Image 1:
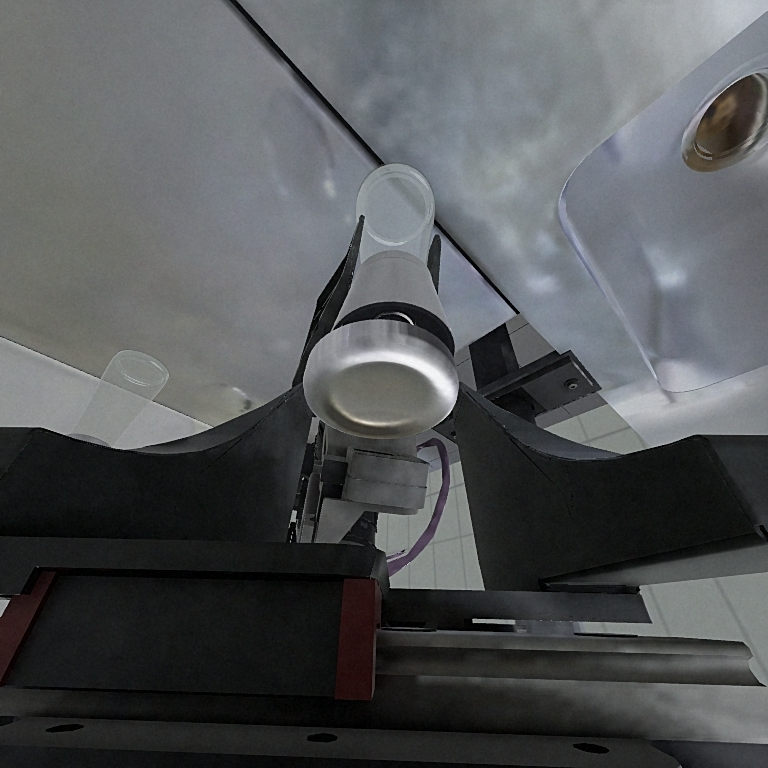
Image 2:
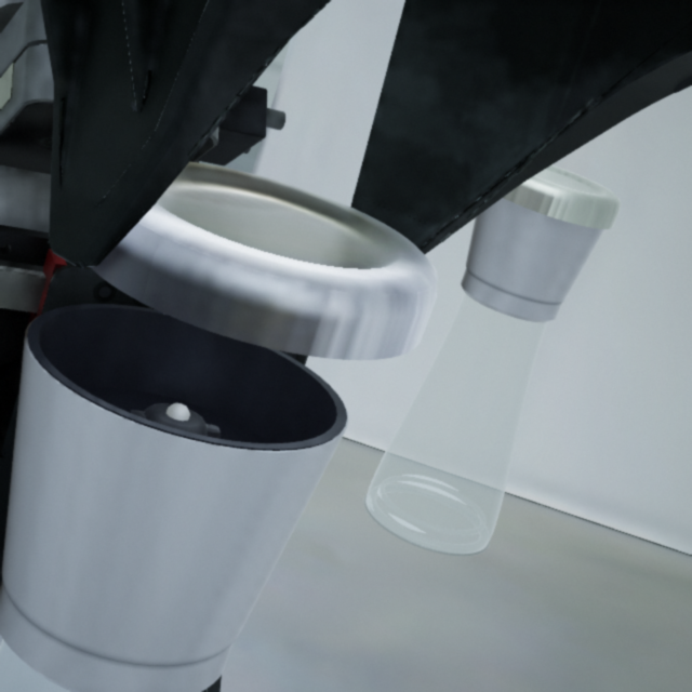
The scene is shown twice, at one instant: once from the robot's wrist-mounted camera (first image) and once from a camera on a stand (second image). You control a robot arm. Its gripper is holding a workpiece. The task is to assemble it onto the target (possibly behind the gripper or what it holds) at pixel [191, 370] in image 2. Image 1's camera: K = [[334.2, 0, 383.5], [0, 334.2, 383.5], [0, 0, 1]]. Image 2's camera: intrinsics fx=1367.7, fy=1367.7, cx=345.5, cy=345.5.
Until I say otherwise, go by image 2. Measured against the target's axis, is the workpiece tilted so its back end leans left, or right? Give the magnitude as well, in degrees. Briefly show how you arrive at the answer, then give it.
Leading end at [252, 282]
10 mm back along its center line: [267, 231]
If it were straight, that would be at [268, 231]
The difference has a component of 0.7 px left
At about 5.59 px/mm, that's 0.7 / 5.59 = 0.1 mm
Its back end leans asin(0.1 / 10) = 1° that way, so its leading end points right
So: Left, 1°
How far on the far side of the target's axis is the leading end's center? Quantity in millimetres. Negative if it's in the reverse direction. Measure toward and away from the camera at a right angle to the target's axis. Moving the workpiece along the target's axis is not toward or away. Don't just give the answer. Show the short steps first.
Image 2: leading end at [252, 282], target at [191, 370]
Image 1: leading end at [381, 378], target at [391, 354]
Let g be the gap along the axis, d the offset away from image 2's camera, and s the offset to the right in image 2
s ≈ 6.1 mm
In image 2 it looks 18.4 mm out along the axis: 0.94 g + 0.35 d = 18.4
In image 1 it looks -4.1 mm across the axis (right is positive): -0.62 d - 0.78 s = -4.1
Solving: g = 20.0 mm, d = -1.1 mm
So: -1.1
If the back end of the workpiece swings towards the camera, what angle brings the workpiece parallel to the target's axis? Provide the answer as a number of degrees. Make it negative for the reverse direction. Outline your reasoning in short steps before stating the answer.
Leading end at [252, 282]
10 mm back along its center line: [267, 231]
If it were straight, that would be at [268, 231]
The difference has a component of 0.2 px towards the camera
At about 1.34 px/mm, that's 0.2 / 1.34 = 0.1 mm
Its back end leans asin(0.1 / 10) = 1° that way, so its leading end points away from the camera
So: -1
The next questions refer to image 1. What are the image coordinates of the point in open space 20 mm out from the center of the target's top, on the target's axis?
[390, 385]
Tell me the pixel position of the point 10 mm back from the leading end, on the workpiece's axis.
[380, 396]
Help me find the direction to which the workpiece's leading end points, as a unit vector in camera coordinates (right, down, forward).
[0.02, -0.76, 0.65]
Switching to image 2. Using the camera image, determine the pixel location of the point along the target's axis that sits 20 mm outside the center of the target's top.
[220, 271]
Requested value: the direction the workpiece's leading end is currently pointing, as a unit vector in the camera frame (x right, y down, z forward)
[-0.29, 0.90, 0.31]
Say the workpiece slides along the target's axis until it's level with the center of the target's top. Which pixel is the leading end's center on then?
[222, 382]
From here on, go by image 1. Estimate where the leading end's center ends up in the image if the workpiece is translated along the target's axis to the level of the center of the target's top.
[382, 346]
